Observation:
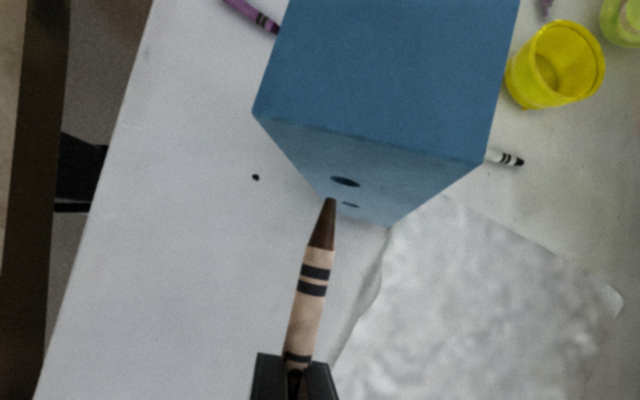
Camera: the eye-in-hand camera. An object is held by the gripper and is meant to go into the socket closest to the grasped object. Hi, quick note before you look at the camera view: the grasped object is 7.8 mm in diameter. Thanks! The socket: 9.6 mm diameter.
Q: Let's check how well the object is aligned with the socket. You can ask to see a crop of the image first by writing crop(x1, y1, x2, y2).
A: crop(240, 130, 450, 340)
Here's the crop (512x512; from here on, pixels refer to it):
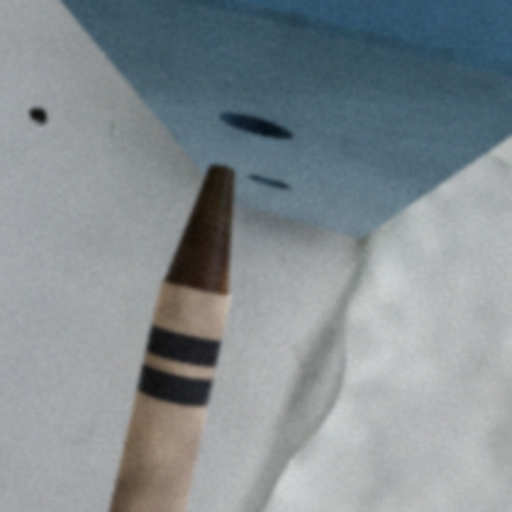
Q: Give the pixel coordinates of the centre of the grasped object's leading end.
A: (222, 166)
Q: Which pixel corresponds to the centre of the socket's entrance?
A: (256, 126)
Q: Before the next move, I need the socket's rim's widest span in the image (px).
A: 77
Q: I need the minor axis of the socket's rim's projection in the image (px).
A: 16
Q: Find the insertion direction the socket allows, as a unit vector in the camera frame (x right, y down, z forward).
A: [0.29, -0.95, 0.12]
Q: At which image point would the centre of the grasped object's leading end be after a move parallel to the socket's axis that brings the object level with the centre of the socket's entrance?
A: (240, 106)
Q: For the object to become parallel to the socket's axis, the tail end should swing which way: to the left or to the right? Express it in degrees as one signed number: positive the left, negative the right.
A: +4
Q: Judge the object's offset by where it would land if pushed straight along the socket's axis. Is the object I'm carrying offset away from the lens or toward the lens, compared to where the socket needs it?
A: It's offset toward the lens.
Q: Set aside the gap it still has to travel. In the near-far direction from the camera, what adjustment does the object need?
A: Move it farther from the camera.
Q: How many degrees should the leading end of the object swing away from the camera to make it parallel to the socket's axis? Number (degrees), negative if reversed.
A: -1
